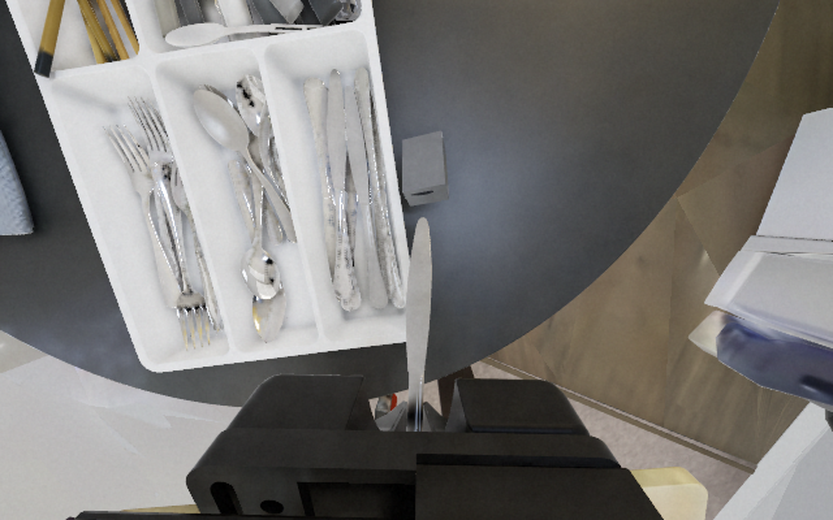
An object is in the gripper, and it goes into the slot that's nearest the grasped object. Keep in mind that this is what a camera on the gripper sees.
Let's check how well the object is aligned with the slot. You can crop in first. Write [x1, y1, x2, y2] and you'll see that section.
[350, 170, 490, 310]
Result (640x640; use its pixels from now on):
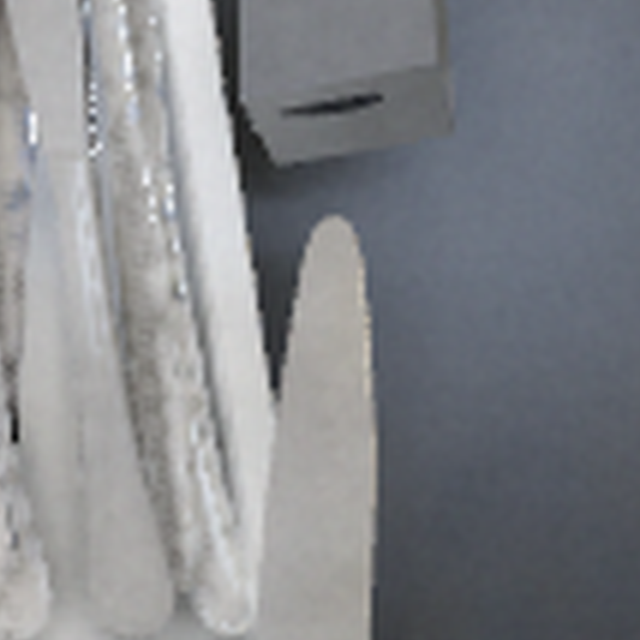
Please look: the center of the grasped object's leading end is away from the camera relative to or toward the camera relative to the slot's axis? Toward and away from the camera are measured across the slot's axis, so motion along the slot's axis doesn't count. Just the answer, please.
away
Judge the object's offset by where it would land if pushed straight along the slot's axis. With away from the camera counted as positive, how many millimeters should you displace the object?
-5.6 mm
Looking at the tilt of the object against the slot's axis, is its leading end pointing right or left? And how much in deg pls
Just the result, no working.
3° right
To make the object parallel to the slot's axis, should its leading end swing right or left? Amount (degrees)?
3° left
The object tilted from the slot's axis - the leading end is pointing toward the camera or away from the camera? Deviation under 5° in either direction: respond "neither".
neither
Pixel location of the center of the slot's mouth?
[331, 107]
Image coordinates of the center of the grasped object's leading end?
[333, 217]
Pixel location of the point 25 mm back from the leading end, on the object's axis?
[328, 348]
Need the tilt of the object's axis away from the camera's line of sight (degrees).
58
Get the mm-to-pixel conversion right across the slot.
5.7
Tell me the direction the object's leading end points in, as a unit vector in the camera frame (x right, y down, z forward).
[0.04, -0.93, 0.37]
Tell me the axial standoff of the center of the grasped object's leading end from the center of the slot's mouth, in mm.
18.8
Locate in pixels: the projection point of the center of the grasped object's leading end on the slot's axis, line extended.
[334, 200]
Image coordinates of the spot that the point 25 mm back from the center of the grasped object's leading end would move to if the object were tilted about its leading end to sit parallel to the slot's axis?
[337, 348]
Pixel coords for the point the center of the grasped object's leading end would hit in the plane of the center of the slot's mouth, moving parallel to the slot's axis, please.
[330, 127]
